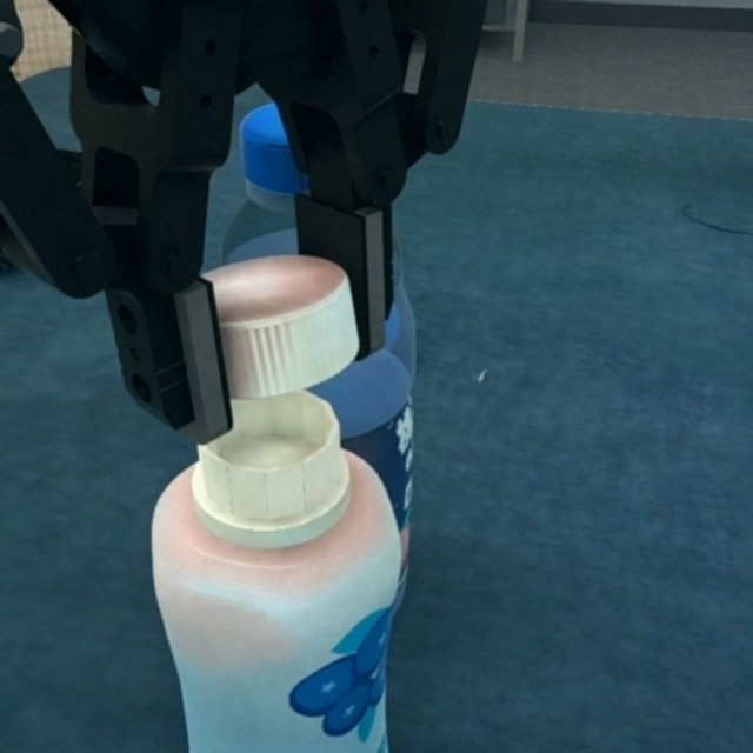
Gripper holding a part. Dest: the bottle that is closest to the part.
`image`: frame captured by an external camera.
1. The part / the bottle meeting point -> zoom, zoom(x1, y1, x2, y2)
zoom(120, 220, 440, 540)
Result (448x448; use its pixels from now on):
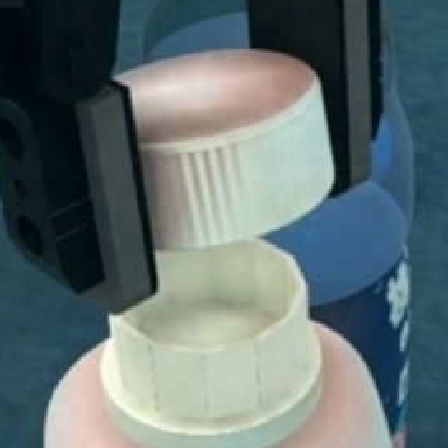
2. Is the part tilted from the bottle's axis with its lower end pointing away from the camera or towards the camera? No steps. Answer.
towards
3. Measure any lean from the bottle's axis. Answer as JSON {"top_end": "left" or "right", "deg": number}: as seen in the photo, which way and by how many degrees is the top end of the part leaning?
{"top_end": "left", "deg": 6}
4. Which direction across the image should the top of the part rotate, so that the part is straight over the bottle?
Right
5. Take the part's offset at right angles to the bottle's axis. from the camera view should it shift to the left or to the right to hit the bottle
to the left
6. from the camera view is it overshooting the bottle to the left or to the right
to the right
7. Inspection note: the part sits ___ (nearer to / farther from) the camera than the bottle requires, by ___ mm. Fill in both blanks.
Nearer to, 2.0 mm
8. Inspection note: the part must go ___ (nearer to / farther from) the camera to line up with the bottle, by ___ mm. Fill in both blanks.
Farther from, 2.0 mm
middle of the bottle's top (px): (206, 289)
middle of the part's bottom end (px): (212, 193)
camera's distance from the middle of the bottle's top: 24.4 cm
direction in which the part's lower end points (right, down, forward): [0.13, 0.89, 0.44]
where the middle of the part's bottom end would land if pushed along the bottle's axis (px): (219, 295)
